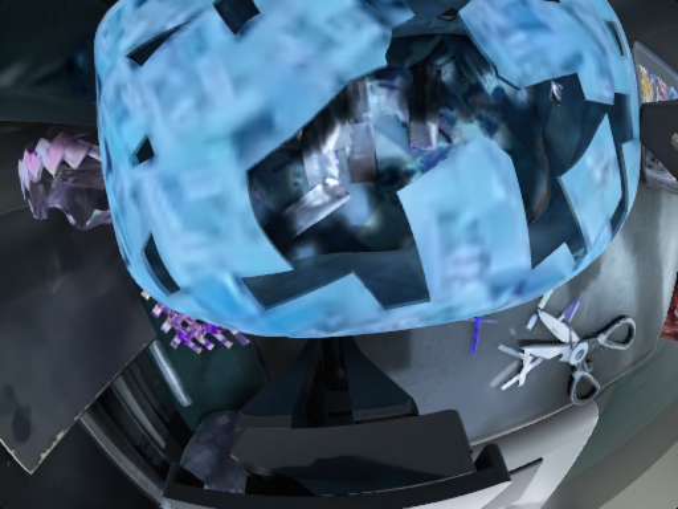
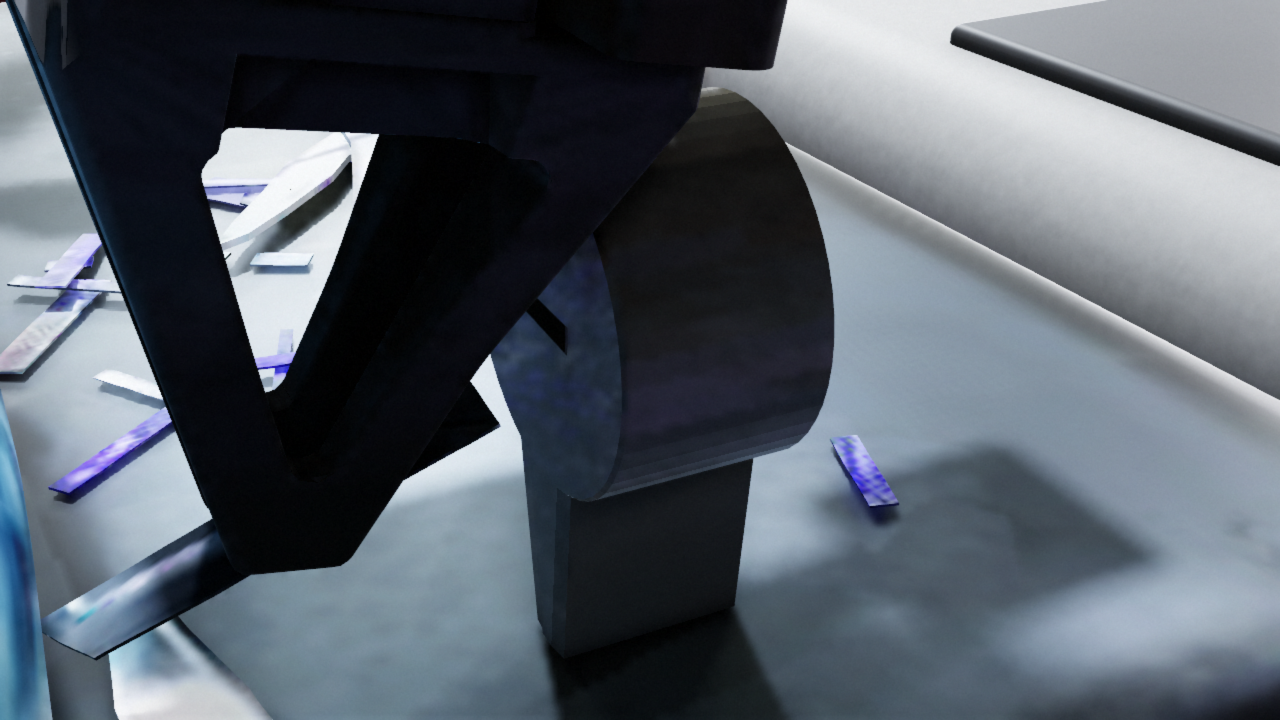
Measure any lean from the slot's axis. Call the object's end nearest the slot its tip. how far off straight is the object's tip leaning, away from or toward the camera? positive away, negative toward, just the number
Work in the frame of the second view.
-11°
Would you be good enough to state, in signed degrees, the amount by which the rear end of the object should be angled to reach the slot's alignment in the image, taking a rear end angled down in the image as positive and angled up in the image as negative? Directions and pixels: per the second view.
-17°
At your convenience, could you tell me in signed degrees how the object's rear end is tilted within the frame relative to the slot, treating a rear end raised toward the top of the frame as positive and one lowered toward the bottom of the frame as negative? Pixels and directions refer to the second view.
-17°
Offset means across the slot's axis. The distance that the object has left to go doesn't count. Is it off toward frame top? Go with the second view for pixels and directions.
No
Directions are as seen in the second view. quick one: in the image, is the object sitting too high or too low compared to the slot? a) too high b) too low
b
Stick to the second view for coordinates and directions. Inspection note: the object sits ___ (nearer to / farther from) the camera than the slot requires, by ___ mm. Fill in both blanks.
Farther from, 4.4 mm
